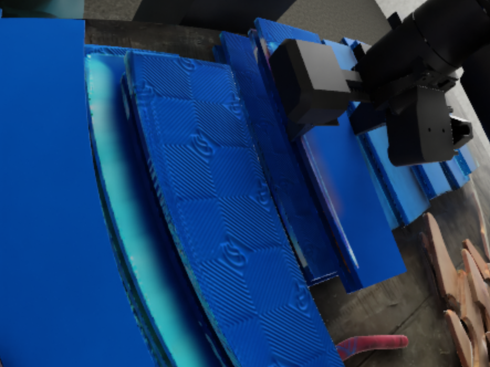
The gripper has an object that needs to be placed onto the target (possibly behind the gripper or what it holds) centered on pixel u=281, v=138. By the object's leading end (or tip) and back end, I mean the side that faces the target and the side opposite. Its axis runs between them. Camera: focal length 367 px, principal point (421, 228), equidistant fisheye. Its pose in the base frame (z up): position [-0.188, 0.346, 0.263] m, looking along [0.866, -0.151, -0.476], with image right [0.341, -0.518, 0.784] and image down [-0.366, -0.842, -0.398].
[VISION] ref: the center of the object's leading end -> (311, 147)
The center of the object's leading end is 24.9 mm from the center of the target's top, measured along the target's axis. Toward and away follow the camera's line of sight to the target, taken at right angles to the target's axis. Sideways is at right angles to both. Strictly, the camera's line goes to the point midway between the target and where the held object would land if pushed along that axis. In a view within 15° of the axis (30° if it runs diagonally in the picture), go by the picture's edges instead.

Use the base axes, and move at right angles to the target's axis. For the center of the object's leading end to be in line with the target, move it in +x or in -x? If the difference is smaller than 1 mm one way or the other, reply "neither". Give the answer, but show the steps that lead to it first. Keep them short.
Move down in the image ≈ -27.6 mm, along [0.28, -0.96, 0.00]
Move away from the camera ≈ 5.8 mm, along [0.96, 0.28, 0.00]
x: -27.6 × 0.28 + 5.8 × 0.96 = -2.2 mm
So: -x
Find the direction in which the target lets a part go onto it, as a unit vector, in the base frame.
[0.00, 0.00, -1.00]
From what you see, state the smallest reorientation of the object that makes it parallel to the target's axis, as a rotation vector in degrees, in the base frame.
[-1, 7, 0]
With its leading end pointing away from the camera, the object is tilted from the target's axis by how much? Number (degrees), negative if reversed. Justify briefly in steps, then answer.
If it were straight, the object would be seen about 54° from end-on
It's seen about 47° from end-on
Its back end leans 54 - 47 = 7° toward the camera, so its leading end points away from the camera
So: 7
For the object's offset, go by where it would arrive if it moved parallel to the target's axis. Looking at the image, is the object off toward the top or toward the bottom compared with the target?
It's off toward the bottom of the image.
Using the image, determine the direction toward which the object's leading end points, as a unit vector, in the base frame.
[0.12, 0.01, -0.99]
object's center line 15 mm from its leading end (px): (320, 140)
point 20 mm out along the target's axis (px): (292, 127)
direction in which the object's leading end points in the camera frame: [-0.74, 0.34, 0.58]
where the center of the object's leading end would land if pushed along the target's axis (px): (296, 160)
